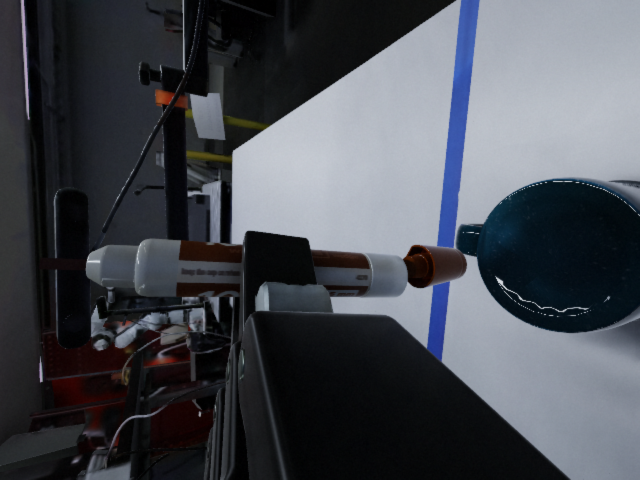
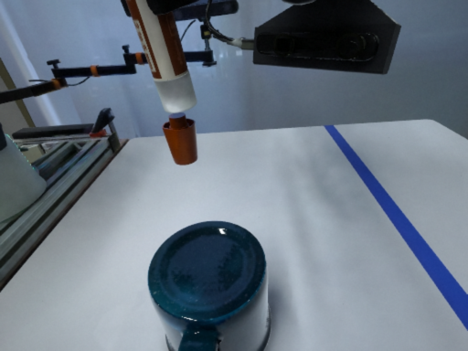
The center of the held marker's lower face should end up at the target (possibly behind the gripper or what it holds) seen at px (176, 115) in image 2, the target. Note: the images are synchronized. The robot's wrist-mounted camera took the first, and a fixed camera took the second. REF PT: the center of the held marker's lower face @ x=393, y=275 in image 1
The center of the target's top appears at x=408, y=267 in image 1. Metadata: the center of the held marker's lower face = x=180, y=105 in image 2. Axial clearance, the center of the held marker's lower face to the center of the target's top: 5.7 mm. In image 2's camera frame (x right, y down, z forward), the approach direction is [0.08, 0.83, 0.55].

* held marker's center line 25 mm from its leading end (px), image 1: x=340, y=274
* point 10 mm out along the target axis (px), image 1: x=390, y=268
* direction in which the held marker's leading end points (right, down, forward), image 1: [0.92, 0.08, 0.39]
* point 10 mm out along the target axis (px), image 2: x=173, y=97
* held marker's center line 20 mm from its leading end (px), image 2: x=168, y=66
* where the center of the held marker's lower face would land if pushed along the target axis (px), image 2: x=182, y=116
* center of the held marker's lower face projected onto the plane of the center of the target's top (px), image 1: x=404, y=275
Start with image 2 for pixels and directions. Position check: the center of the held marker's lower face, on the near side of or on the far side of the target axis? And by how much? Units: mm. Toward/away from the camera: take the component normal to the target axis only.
3.0 mm to the near side
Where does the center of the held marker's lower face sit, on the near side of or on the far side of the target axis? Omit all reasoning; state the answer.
near side
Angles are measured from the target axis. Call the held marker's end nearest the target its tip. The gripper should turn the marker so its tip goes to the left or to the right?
So the tip goes to the left.
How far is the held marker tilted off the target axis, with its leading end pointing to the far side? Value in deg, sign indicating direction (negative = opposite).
4
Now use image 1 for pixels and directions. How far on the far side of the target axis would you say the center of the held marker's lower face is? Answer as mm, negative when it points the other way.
3.0
